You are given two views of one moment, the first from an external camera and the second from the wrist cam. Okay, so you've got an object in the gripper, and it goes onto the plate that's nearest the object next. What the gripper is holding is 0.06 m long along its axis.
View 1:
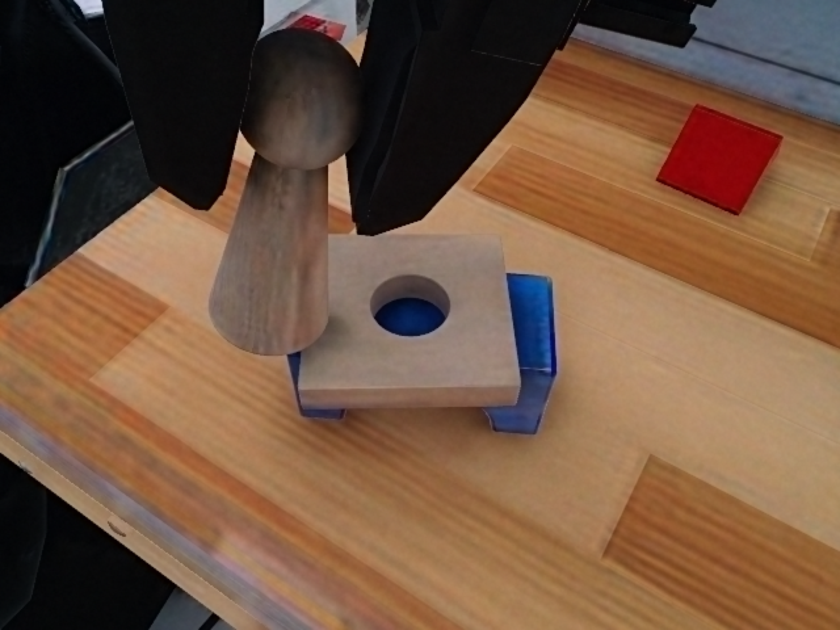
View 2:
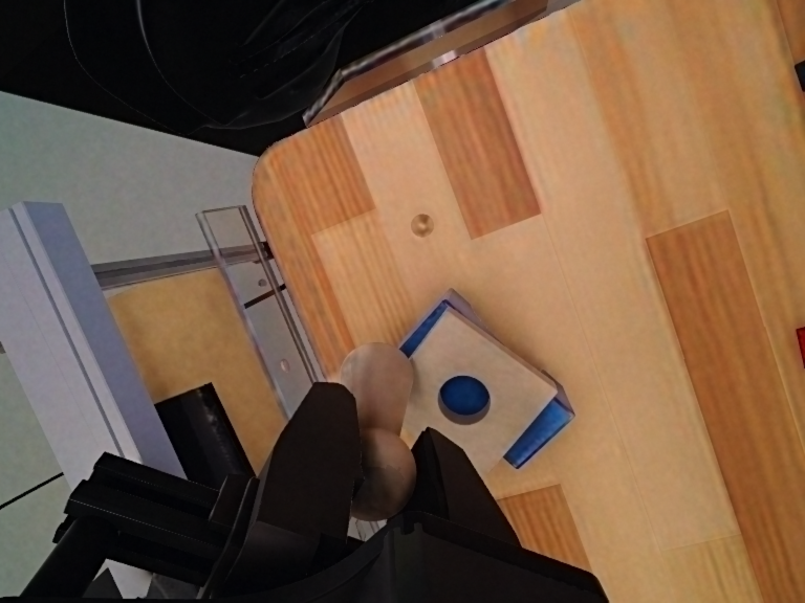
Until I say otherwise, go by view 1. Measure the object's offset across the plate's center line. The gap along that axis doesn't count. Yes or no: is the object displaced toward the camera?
Yes
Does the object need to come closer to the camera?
No.
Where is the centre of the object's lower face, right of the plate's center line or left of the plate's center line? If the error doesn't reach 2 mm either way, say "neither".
Left
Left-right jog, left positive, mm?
-29.1 mm
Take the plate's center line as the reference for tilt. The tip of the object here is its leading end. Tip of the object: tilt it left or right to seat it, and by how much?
Right by 13°
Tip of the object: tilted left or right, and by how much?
Left by 13°
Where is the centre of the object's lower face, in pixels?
x=269, y=309
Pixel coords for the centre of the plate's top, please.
x=408, y=303
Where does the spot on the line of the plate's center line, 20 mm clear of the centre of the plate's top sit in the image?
x=409, y=238
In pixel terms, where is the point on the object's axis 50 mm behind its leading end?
x=300, y=102
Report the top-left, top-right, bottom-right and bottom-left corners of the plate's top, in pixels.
x=312, y=233, x=502, y=232, x=522, y=385, x=296, y=387
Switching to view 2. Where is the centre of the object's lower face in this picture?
x=376, y=375
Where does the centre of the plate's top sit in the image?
x=463, y=399
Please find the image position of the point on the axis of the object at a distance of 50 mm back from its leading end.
x=372, y=472
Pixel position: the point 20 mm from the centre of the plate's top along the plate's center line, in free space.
x=460, y=424
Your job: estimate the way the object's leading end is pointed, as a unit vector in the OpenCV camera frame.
[-0.03, -0.30, 0.95]
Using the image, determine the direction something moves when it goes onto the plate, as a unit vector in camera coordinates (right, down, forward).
[0.17, -0.17, 0.97]
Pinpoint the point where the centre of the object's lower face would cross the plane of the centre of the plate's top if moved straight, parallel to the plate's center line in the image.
x=381, y=368
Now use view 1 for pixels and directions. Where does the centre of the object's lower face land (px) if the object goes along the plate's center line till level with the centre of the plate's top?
x=275, y=333
